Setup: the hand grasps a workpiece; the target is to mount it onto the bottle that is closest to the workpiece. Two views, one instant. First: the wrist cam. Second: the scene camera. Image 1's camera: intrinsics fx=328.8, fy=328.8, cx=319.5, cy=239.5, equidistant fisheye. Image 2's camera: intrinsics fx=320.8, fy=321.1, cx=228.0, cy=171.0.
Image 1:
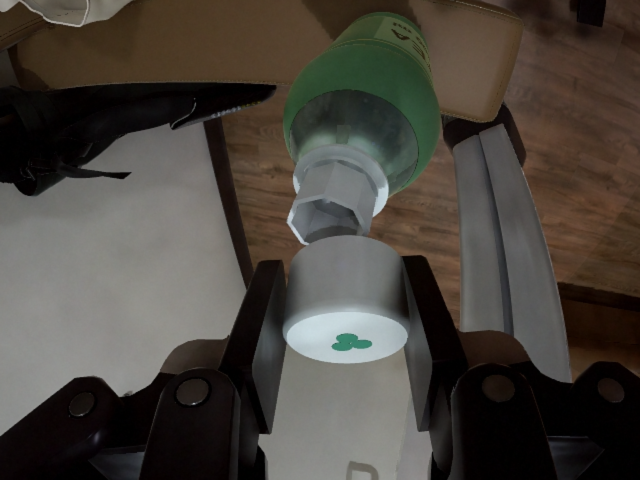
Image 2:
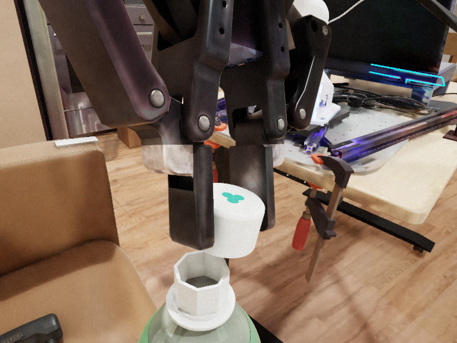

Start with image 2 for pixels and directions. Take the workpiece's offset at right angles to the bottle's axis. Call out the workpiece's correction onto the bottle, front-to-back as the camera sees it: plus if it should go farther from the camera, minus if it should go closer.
-4 mm
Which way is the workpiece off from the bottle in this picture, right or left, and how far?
Right, 8 mm
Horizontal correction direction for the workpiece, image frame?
left
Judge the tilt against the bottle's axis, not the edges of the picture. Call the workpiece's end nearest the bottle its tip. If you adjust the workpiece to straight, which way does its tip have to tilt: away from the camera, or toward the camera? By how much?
Away from the camera, 8 degrees
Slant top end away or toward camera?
toward
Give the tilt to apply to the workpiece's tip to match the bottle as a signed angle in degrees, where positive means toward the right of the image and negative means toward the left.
+10°
